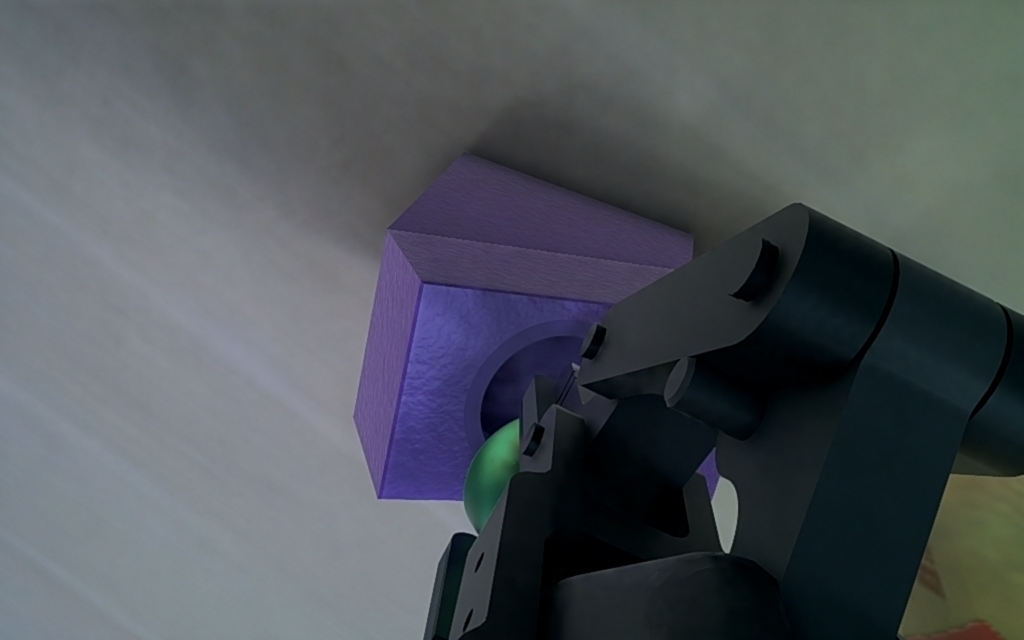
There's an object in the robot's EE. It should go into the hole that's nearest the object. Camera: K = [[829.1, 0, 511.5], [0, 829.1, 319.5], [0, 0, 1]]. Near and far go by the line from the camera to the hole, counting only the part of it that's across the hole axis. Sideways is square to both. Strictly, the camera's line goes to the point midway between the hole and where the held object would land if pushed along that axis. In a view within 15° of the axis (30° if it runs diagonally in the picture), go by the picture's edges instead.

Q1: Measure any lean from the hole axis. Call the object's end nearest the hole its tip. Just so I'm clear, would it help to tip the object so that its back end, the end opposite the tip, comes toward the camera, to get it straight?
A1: Yes

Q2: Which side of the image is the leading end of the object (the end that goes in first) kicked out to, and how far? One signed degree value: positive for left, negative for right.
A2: 3°

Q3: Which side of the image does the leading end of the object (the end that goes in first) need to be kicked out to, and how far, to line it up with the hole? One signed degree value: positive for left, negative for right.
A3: -3°

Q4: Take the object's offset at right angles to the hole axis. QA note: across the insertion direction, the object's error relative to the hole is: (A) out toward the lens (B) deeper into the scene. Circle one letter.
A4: B

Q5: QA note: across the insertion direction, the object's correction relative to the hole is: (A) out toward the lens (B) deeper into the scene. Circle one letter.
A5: A

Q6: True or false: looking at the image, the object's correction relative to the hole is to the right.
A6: True
